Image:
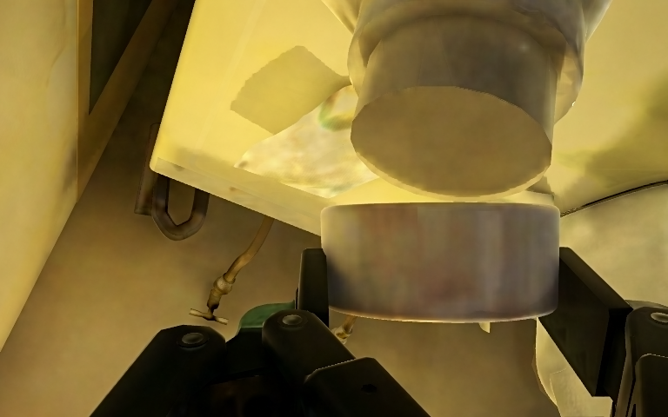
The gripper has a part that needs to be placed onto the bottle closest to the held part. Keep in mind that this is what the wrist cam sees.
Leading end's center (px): (436, 206)
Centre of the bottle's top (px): (446, 151)
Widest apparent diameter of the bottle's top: 202 px
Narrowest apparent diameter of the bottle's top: 113 px
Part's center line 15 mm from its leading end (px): (436, 262)
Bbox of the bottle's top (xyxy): [350, 86, 551, 201]
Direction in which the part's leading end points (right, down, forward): [0.00, -1.00, 0.03]
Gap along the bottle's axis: 17 mm
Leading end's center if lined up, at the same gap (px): (437, 205)
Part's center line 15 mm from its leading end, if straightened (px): (427, 256)
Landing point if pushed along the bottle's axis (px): (445, 152)
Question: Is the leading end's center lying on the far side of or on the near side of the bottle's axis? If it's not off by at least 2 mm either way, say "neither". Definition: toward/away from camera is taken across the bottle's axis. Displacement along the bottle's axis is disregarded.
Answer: neither
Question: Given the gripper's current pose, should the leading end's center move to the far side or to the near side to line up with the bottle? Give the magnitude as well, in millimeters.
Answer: 0 mm
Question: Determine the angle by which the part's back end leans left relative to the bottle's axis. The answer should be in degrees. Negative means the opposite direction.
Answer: -10
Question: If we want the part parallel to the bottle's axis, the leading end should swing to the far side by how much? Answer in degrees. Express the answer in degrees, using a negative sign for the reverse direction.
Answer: +27
